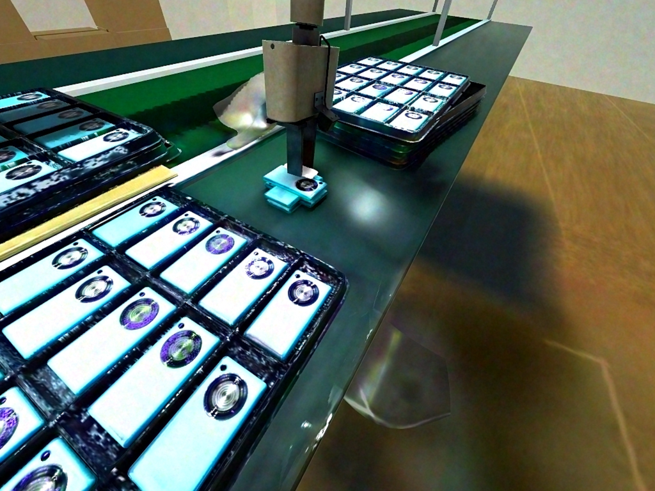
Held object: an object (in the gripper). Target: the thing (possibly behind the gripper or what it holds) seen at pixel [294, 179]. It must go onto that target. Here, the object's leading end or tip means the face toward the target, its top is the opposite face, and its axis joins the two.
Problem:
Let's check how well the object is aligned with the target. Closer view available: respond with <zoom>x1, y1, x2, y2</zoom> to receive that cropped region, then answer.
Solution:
<zoom>230, 110, 360, 240</zoom>
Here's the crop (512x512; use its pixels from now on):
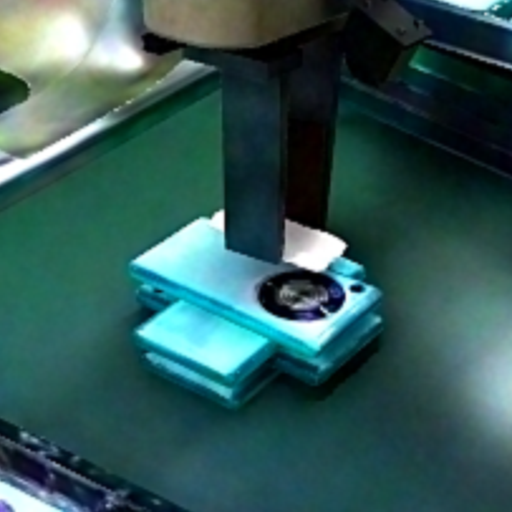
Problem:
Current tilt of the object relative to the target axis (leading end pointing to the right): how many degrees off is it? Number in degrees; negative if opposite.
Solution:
-8
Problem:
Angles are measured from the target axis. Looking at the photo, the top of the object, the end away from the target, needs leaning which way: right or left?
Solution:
left
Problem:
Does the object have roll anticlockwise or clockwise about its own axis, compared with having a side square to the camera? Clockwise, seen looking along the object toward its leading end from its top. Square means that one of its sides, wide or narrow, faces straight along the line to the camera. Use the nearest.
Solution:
clockwise
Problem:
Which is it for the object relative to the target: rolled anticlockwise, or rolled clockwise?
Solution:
anticlockwise
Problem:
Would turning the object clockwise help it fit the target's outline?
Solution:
Yes.
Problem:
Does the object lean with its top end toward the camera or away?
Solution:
away
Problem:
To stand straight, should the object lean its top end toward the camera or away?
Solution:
toward
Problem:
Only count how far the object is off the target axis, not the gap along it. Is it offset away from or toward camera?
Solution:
Away
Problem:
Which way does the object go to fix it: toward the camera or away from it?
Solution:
Toward the camera, 12 mm.
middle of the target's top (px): (254, 275)
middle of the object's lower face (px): (277, 239)
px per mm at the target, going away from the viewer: 1.3
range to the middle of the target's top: 47.3 cm
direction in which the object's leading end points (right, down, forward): [-0.19, 0.73, 0.65]
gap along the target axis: 11 mm
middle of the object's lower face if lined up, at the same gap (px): (254, 253)
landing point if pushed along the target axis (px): (277, 260)
